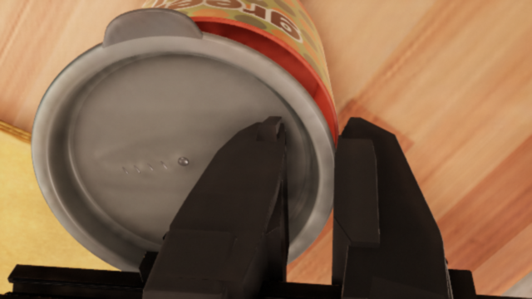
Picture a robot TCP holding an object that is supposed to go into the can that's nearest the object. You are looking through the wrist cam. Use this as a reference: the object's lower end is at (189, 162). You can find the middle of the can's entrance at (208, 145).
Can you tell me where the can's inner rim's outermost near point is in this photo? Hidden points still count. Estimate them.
(238, 25)

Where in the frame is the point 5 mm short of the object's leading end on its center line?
(185, 174)

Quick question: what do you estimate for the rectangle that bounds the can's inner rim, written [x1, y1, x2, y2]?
[82, 22, 333, 243]

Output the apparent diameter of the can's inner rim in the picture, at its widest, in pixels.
255 px

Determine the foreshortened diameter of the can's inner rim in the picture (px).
219 px

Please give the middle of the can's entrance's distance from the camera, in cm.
13.6 cm

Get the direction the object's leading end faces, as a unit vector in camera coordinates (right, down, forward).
[0.06, -0.52, 0.85]

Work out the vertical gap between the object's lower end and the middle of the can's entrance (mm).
10 mm

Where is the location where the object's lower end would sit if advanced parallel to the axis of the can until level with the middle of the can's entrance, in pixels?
(195, 140)

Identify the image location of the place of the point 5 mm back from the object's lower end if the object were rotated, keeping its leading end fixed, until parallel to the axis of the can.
(186, 174)

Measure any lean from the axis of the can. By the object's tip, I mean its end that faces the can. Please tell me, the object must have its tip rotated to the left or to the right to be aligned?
To the left.

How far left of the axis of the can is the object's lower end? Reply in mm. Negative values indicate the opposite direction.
3

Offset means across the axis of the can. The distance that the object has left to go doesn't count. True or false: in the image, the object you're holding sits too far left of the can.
True

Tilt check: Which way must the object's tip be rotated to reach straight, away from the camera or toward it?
The tip must be rotated 2° away from the camera.

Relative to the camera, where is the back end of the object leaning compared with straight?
Away from the camera

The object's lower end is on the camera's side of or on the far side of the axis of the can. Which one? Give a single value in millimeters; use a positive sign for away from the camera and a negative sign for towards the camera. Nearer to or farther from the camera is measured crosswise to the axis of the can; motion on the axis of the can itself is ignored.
-1
